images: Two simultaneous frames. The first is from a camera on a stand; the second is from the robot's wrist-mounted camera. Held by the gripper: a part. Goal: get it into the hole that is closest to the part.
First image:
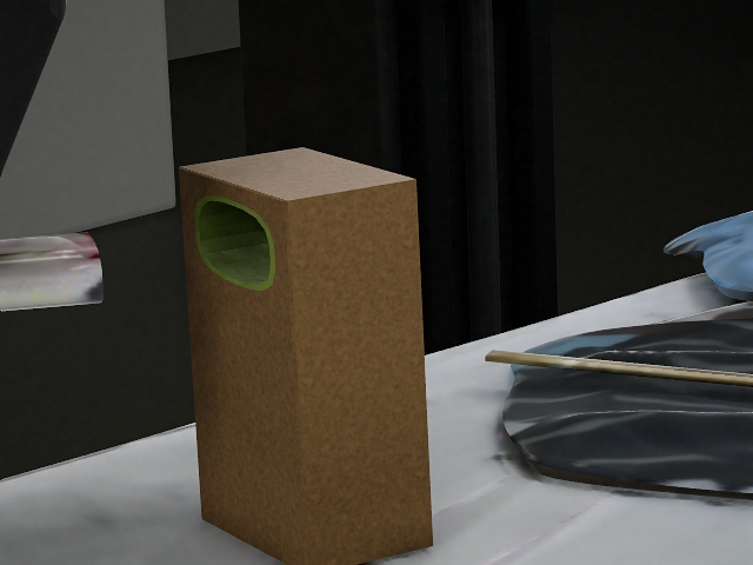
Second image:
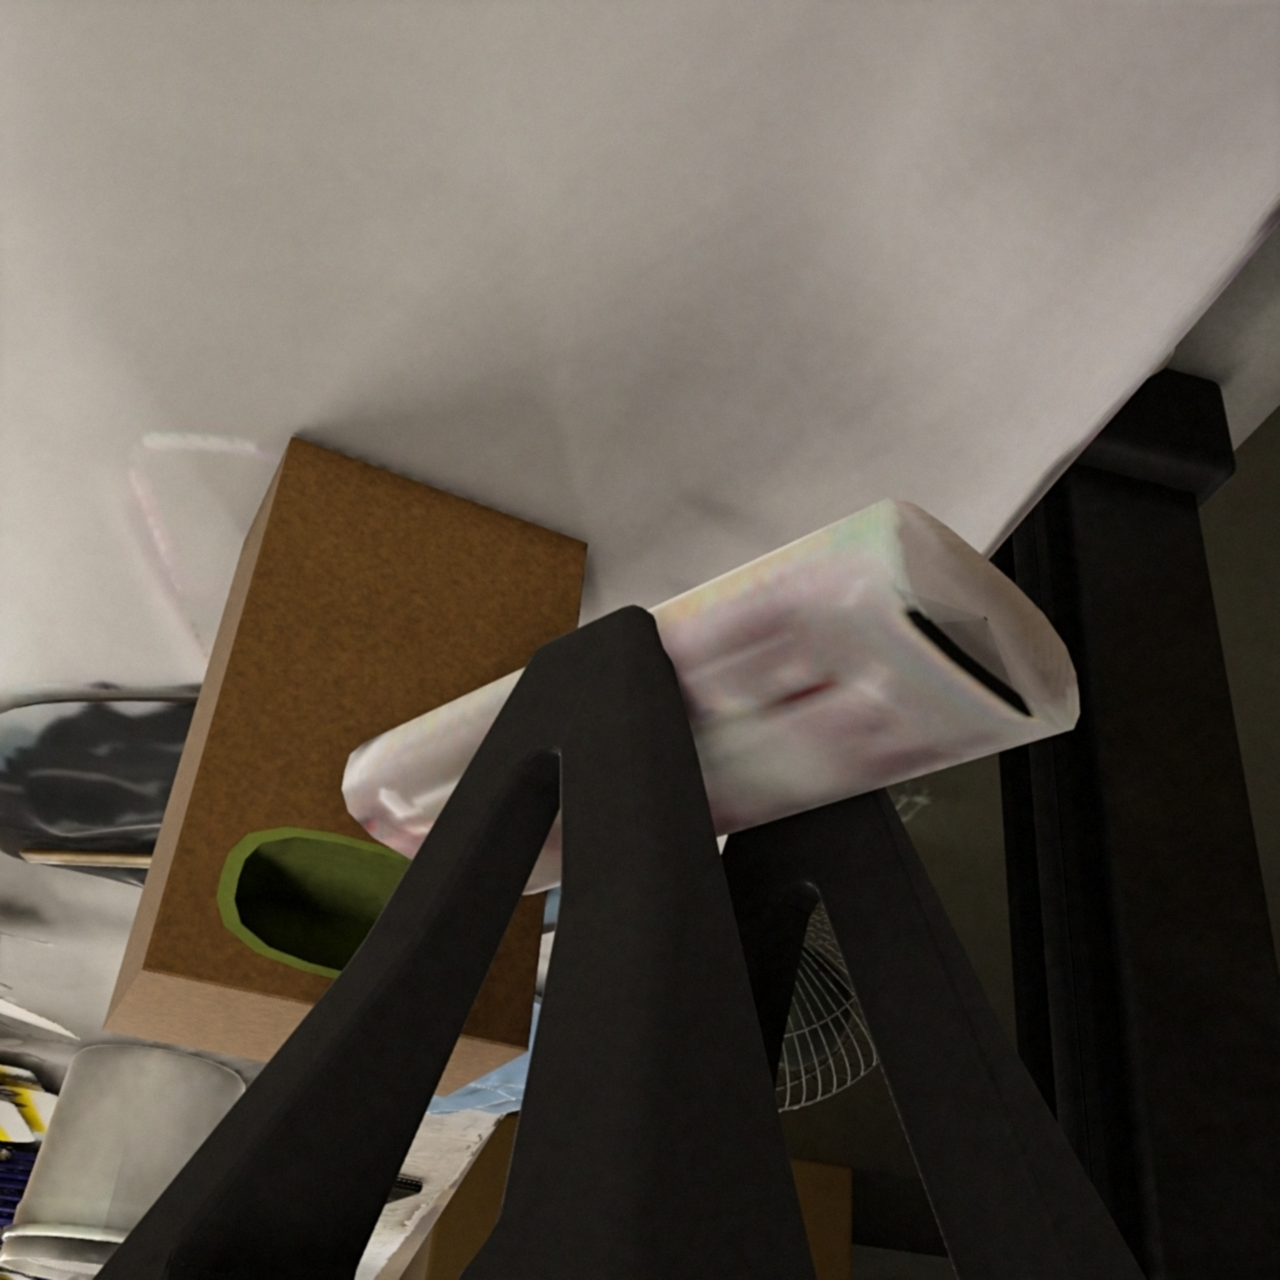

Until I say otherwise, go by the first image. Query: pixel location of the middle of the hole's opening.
(233, 242)
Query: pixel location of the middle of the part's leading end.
(94, 267)
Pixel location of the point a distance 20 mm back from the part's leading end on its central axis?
(7, 274)
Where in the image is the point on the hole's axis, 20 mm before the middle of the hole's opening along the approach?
(158, 255)
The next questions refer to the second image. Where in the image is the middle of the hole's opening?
(363, 911)
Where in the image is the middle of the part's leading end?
(451, 820)
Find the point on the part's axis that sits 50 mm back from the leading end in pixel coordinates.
(776, 697)
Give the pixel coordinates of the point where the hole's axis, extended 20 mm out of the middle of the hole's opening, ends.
(409, 865)
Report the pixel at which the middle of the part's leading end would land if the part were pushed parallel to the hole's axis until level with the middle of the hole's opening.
(360, 911)
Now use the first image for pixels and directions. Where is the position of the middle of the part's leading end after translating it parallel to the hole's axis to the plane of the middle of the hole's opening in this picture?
(234, 242)
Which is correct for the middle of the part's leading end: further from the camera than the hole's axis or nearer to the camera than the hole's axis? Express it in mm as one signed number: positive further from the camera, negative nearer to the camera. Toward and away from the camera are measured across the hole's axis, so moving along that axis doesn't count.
-0.4
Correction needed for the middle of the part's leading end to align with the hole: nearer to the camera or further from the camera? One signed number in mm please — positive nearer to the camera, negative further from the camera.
-0.4
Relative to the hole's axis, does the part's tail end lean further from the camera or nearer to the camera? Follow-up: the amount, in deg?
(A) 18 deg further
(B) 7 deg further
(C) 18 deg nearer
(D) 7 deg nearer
A
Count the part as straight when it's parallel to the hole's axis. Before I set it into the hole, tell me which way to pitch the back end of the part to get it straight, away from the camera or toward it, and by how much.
Toward the camera by 18°
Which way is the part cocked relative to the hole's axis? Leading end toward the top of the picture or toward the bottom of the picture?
Down
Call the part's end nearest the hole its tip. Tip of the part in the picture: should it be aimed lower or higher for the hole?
higher
